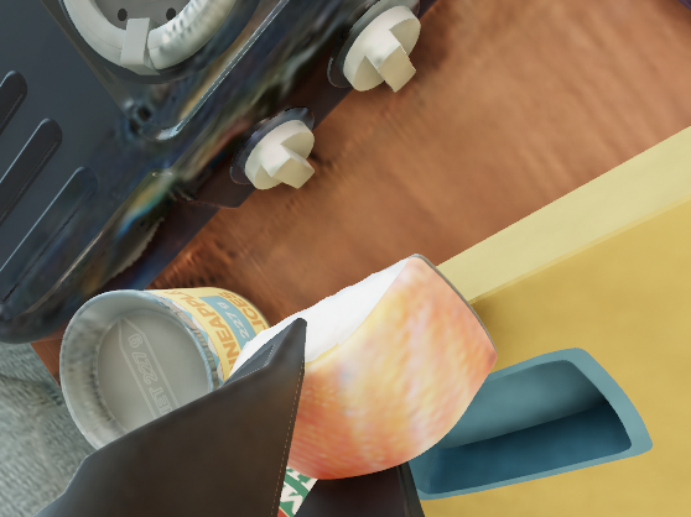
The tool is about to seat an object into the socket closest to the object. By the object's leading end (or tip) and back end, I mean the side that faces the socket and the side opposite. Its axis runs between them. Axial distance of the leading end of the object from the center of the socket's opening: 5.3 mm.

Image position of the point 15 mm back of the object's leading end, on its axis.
(334, 393)
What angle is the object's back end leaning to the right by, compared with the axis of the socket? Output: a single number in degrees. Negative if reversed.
-3
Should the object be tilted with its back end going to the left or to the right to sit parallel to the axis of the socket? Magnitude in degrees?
3° right
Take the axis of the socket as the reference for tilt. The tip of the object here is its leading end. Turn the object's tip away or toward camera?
away
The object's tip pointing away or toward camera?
toward
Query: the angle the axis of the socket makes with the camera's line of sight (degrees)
48
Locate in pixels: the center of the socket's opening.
(485, 438)
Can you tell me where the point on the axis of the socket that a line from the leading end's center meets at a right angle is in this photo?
(481, 454)
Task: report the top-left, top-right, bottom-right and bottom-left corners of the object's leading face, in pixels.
(244, 340), (425, 243), (508, 350), (316, 412)
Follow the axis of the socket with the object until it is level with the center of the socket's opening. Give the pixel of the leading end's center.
(367, 330)
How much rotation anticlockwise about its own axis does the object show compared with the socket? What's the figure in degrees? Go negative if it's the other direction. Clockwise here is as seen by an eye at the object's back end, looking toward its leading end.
-1
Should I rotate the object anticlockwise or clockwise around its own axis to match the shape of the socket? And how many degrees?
1° anticlockwise
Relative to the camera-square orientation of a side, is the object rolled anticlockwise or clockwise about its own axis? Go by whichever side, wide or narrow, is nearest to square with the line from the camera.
Clockwise
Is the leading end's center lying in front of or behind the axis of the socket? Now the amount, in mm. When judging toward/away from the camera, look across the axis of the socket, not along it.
22.2 mm in front
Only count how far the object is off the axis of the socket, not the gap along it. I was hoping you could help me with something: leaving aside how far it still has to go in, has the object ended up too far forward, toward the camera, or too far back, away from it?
forward
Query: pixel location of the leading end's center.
(360, 344)
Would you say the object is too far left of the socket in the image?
Yes
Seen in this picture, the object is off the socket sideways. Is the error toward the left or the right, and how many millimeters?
Toward the left, 33.8 mm
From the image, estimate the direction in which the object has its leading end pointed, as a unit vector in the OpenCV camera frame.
[0.41, -0.71, 0.57]
